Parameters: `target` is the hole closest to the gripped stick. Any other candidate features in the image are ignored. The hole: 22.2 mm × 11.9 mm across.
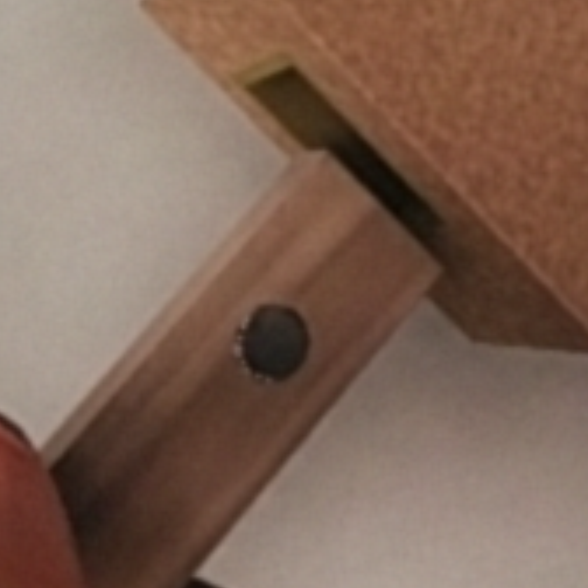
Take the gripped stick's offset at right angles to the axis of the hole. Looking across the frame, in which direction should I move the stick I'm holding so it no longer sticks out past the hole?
To the left.
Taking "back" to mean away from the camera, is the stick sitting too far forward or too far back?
too far back
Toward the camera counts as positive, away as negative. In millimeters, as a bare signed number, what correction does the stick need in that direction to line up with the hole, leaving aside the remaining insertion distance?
2.0
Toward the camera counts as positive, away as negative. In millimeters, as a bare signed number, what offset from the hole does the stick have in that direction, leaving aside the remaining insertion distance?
-2.0
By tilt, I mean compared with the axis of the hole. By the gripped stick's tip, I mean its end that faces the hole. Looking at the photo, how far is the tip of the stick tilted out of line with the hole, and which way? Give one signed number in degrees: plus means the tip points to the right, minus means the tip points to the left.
2°
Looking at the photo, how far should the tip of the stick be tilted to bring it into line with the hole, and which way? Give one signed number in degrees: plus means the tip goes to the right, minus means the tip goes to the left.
-2°
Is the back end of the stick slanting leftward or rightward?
It slants leftward.
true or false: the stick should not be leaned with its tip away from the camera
false
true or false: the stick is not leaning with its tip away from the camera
true
